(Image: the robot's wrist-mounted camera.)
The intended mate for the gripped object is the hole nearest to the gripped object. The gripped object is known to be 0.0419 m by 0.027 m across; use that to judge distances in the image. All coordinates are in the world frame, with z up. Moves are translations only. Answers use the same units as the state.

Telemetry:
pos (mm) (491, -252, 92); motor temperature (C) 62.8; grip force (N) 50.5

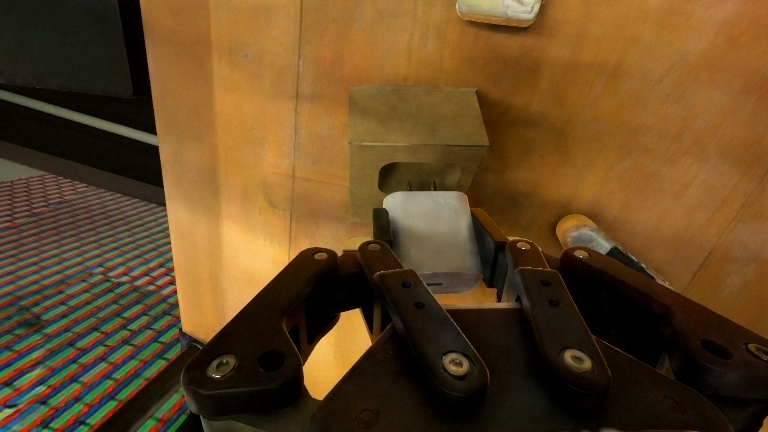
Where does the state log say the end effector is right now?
(491, -252, 92)
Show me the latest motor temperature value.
62.8 C
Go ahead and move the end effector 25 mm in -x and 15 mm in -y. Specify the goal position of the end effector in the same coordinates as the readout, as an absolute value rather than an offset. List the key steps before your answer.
Now at (491, -252, 92)
Move by (-25, -15, 0)
x: 491 - 25 = 466
y: -252 - 15 = -267
z: 92 + 0 = 92
Final answer: (466, -267, 92)
